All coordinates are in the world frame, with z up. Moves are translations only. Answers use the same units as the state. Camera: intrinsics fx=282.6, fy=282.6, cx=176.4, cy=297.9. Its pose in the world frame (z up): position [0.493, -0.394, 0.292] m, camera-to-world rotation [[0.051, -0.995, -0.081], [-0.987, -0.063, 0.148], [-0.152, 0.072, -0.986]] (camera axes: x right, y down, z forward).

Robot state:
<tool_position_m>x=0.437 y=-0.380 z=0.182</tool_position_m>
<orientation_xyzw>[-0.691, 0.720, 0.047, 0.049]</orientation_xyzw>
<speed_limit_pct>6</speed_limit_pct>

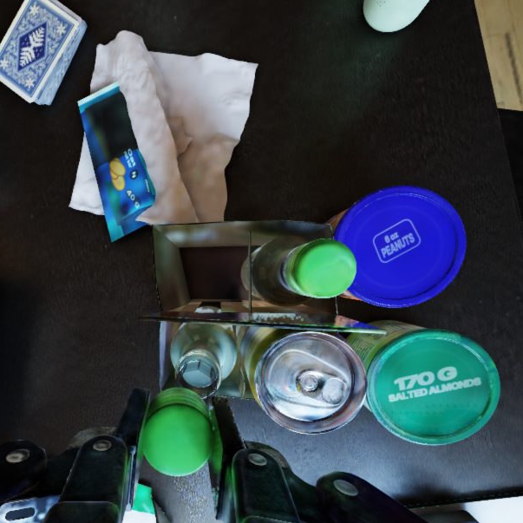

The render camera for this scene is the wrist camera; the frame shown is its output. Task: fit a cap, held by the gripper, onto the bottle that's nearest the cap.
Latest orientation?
[-0.691, 0.720, 0.047, 0.049]
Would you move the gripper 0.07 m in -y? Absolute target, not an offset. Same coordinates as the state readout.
x=0.437 y=-0.450 z=0.182
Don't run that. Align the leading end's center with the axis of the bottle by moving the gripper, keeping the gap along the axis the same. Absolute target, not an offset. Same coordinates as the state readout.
x=0.441 y=-0.385 z=0.182
